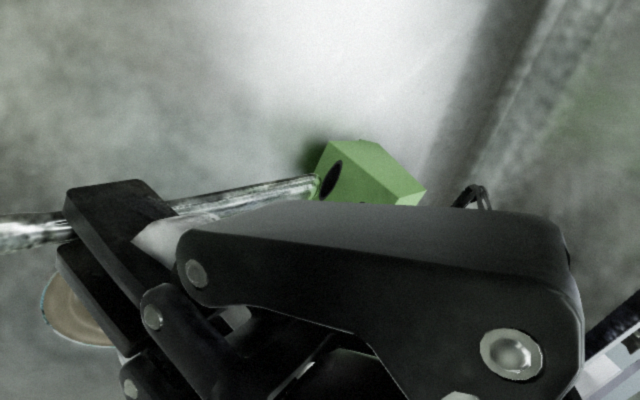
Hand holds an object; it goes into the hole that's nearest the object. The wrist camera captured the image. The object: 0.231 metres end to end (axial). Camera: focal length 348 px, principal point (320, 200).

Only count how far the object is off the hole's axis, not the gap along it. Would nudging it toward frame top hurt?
No

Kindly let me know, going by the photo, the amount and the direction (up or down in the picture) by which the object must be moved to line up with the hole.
Up, 3.9 mm

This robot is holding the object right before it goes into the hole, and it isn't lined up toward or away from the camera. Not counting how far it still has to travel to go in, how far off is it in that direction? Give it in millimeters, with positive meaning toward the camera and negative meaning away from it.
+4.1 mm

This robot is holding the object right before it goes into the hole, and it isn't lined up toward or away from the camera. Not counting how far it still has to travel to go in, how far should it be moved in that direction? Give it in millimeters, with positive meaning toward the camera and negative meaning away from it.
-4.1 mm

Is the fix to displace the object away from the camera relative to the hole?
Yes
